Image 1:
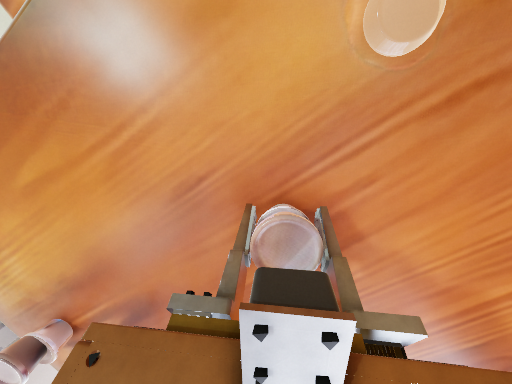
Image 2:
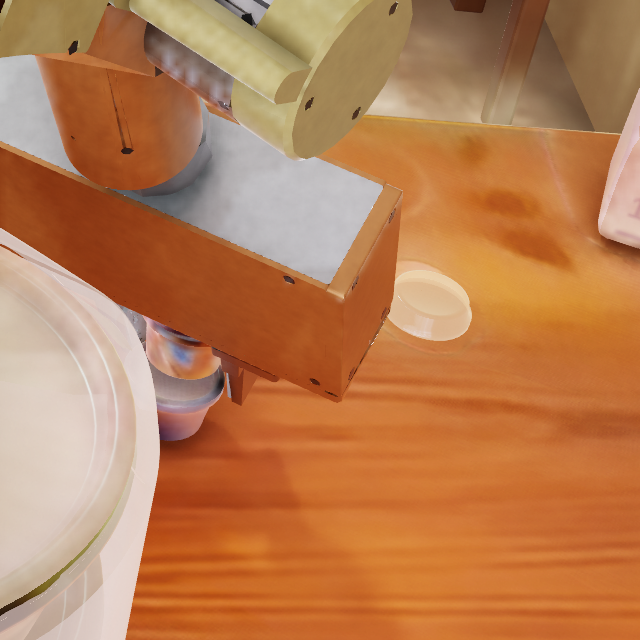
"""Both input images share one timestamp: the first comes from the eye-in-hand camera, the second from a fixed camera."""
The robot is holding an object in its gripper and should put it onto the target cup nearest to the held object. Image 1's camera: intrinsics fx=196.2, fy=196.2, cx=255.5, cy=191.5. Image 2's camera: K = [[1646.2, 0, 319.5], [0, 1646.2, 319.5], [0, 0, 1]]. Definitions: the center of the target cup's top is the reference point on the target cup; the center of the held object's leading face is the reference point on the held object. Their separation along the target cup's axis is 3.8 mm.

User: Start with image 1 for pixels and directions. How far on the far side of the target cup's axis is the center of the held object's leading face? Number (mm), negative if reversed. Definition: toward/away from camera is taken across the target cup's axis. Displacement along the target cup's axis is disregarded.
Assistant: -4
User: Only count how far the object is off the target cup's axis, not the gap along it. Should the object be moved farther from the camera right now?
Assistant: Yes
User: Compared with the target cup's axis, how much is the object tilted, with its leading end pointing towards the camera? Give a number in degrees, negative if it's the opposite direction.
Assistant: -4
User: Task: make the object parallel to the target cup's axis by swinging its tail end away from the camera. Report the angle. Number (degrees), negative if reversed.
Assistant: 4
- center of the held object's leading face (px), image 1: (284, 232)
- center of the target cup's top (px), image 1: (284, 235)
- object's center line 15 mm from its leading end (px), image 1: (285, 241)
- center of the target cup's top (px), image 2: (175, 370)
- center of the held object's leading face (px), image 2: (182, 357)
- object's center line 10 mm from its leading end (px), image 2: (187, 337)
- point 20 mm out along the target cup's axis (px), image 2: (183, 332)
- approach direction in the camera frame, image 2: [-0.21, 0.75, 0.62]
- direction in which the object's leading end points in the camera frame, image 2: [-0.23, 0.79, 0.56]
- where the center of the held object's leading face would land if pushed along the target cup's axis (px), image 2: (180, 364)
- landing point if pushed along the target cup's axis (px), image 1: (284, 229)
